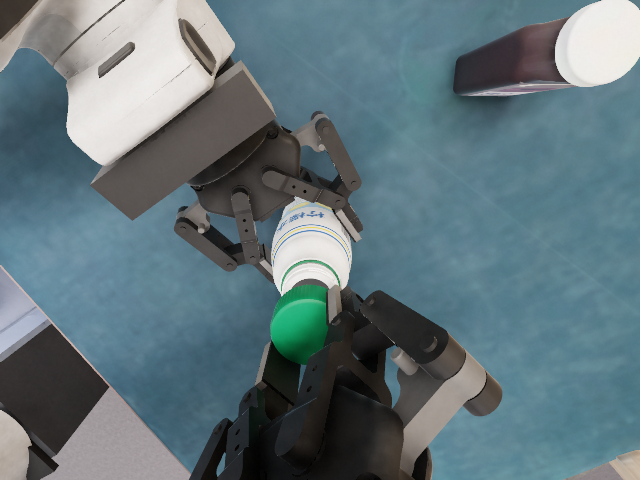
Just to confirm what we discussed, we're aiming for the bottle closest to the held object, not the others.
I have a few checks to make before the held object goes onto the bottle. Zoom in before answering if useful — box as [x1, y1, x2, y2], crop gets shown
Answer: [230, 270, 360, 400]
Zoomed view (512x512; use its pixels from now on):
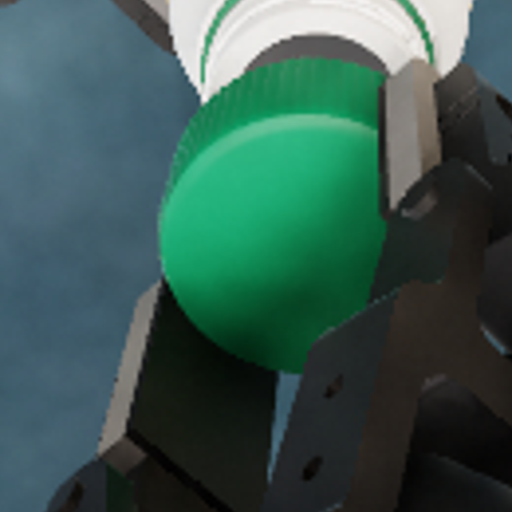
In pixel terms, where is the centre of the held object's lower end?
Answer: [315, 188]
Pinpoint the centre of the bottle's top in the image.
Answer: [317, 112]
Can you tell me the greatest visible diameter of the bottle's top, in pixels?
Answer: 226 px
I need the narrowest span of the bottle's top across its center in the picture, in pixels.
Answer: 202 px
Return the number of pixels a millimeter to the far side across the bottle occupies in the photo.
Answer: 6.0
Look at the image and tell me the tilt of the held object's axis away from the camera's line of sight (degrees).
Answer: 29°
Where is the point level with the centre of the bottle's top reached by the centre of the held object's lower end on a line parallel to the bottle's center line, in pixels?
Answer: [316, 151]
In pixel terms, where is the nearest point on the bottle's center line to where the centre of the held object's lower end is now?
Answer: [316, 148]
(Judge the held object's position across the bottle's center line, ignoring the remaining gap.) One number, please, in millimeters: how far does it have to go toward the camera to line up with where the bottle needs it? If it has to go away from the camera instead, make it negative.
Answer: +6.5 mm
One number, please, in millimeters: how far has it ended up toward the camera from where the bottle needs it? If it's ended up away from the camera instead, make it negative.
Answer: -6.5 mm
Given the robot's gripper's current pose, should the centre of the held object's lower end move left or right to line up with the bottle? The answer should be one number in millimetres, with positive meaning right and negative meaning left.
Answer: 0.0
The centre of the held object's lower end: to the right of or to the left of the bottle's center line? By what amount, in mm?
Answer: 0.0 mm
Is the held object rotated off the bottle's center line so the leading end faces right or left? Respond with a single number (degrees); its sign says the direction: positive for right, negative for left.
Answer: 2
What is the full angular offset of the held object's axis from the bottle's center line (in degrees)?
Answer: 2°
